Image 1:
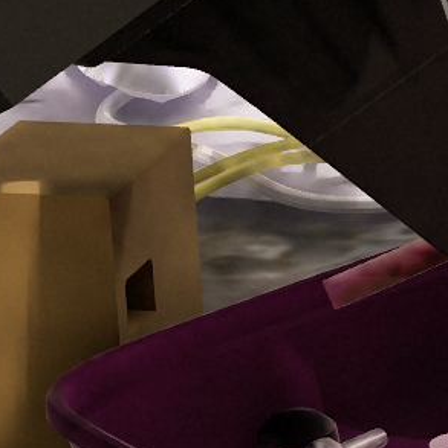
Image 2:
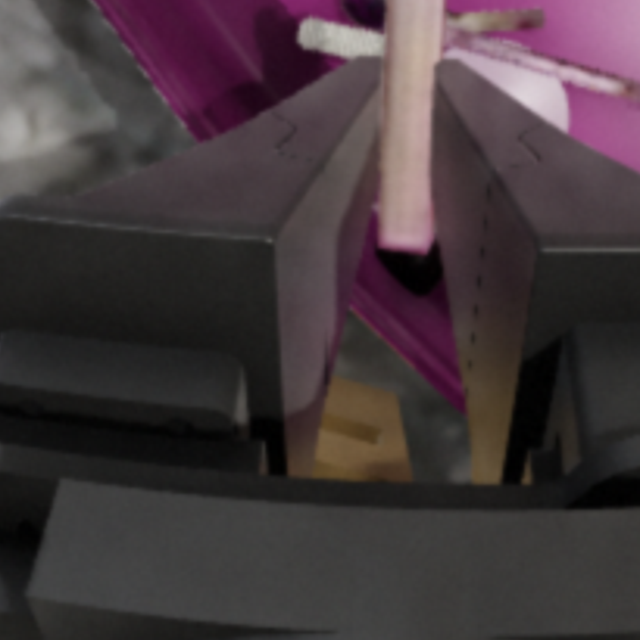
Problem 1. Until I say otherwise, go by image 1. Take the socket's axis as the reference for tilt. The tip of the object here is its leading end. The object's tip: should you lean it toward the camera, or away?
away

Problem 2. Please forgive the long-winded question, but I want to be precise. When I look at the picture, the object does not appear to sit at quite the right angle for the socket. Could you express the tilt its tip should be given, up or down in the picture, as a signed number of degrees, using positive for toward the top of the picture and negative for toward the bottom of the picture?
+26°

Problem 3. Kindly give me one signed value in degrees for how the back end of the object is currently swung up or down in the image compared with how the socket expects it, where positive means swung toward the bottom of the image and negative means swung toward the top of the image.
-26°

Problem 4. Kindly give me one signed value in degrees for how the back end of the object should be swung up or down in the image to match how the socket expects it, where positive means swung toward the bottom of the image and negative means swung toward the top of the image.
+26°

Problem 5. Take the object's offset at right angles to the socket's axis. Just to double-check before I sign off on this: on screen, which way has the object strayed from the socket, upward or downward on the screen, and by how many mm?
Upward, 2 mm
